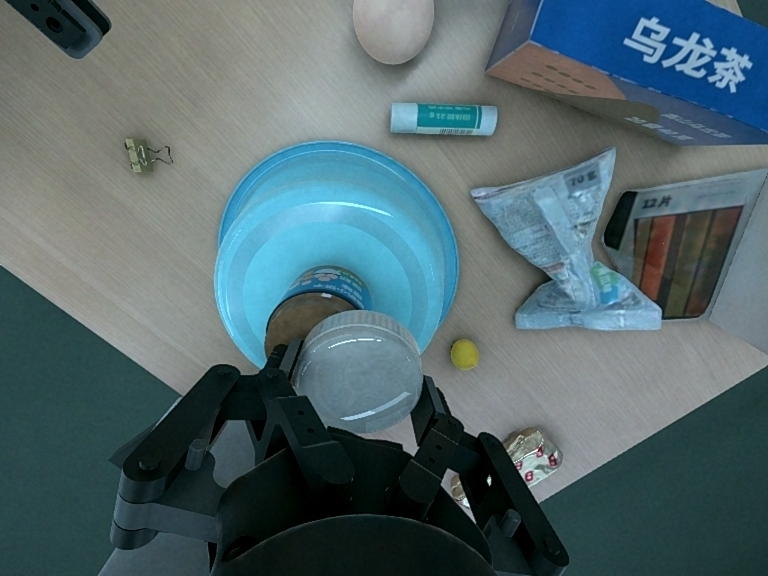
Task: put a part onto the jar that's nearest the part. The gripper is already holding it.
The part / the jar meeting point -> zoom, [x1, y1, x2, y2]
[200, 190, 510, 500]
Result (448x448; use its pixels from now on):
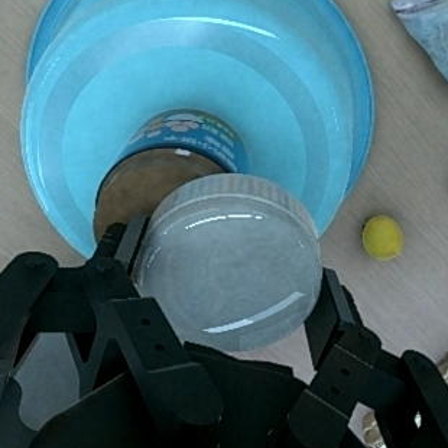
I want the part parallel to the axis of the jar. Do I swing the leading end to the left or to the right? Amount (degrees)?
right, 1°
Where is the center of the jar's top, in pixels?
(166,232)
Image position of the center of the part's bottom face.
(232,248)
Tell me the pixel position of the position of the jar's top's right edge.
(239,246)
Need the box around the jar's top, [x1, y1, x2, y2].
[93, 166, 239, 291]
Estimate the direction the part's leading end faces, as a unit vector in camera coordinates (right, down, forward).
[-0.02, -0.42, 0.91]
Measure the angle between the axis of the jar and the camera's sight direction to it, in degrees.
34°
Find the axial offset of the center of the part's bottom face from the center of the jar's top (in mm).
8.9 mm
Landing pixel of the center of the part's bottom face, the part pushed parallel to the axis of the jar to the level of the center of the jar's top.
(233,236)
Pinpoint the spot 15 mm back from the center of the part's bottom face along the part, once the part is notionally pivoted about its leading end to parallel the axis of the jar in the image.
(230,271)
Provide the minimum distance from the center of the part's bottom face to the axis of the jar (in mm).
28.2 mm
